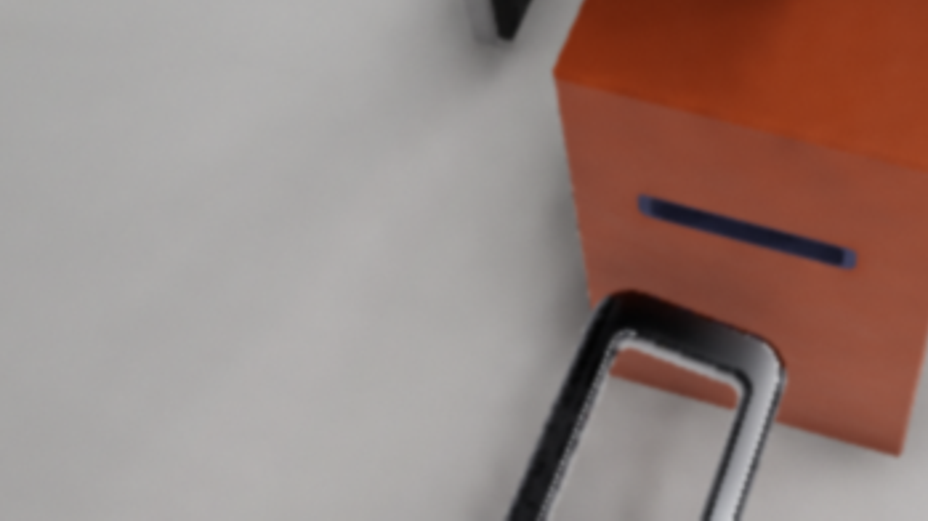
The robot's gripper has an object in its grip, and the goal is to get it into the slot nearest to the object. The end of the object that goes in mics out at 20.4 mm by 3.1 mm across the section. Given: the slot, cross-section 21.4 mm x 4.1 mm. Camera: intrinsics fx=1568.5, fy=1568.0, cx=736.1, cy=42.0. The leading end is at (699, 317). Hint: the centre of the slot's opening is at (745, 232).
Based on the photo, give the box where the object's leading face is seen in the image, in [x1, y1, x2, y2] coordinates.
[613, 278, 788, 356]

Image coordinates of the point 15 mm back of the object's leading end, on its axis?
(650, 451)

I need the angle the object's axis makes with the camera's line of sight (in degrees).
62

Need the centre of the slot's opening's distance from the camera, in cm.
16.8 cm

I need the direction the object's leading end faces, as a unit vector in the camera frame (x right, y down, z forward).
[0.30, -0.73, 0.61]

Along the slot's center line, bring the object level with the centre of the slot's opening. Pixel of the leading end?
(735, 212)

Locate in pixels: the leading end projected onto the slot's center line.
(711, 336)

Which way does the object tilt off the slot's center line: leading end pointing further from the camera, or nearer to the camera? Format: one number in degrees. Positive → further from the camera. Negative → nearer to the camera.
4

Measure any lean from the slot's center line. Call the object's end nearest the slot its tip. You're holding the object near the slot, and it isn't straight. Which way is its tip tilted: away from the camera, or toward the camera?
away

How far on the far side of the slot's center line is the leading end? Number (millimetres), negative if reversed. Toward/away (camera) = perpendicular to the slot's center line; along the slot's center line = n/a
-3.4

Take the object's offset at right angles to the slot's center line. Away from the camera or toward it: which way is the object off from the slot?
toward

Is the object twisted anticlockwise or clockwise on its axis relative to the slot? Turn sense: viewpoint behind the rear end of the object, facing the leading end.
clockwise

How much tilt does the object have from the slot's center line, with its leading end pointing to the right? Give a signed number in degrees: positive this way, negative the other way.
2

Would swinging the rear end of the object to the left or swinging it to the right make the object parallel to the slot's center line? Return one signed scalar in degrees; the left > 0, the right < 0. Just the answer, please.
-2
